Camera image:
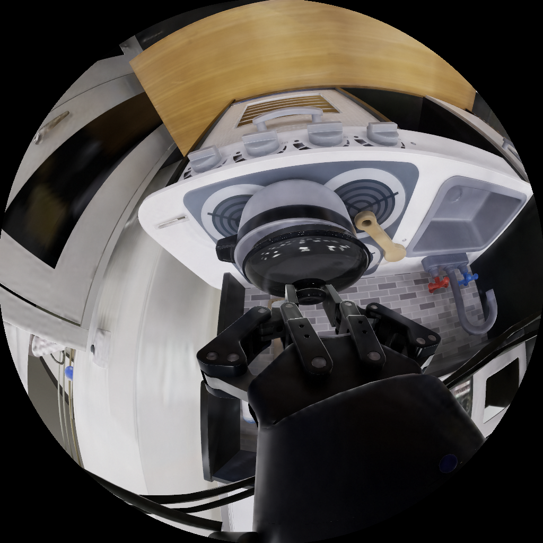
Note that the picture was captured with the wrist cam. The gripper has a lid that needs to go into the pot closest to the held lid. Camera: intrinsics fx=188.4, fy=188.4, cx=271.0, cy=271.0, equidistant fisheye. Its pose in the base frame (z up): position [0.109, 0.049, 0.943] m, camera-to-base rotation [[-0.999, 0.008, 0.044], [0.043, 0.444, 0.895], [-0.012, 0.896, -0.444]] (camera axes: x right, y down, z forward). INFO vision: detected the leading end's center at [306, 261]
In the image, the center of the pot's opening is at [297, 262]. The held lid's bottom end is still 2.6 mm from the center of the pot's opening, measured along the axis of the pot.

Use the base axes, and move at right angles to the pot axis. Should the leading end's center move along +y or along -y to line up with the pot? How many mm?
6 mm +y
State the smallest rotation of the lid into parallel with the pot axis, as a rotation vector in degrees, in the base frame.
[0, 0, 0]
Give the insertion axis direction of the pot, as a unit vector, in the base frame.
[0.00, 0.00, -1.00]
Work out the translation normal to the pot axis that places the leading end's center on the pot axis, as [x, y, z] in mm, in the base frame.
[7.8, 6.0, 0.0]
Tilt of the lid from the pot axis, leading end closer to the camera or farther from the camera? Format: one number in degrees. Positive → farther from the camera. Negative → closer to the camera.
0
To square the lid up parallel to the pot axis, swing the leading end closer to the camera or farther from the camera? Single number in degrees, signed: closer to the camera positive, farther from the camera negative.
0
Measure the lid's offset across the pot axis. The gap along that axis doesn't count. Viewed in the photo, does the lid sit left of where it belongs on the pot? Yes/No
No
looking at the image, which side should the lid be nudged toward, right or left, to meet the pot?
left
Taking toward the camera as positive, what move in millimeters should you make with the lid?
-5 mm
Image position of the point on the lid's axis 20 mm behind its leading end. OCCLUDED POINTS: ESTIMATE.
[308, 280]
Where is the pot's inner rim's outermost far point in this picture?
[300, 284]
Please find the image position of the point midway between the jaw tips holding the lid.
[307, 294]
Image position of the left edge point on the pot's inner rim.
[240, 266]
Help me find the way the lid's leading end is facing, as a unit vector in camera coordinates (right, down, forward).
[0.01, -0.89, 0.45]
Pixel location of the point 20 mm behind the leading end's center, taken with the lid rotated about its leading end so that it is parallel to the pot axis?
[307, 280]
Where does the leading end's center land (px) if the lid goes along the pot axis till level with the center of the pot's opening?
[306, 259]
